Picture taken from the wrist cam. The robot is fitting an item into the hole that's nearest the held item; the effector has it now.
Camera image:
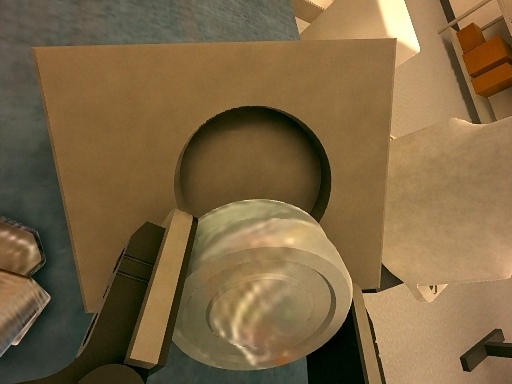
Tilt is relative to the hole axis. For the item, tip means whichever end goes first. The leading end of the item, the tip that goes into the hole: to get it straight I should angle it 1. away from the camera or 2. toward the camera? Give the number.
1
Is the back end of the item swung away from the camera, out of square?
Yes
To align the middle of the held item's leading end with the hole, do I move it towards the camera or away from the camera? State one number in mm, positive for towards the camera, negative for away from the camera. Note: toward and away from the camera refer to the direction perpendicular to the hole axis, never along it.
20.8
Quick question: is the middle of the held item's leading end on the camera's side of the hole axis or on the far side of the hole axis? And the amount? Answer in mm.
far side, 20.8 mm
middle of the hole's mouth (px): (254, 187)
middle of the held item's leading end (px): (252, 261)
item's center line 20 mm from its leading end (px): (260, 311)
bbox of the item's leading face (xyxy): [174, 197, 325, 311]
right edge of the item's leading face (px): (325, 244)
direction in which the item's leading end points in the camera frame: [-0.12, -0.51, 0.85]
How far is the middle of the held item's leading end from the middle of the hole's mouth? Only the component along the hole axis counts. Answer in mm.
Can't tell exactly from nearly end-on: about 5 to 18 mm. A side view would help.
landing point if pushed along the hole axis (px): (249, 242)
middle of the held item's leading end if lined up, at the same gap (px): (258, 198)
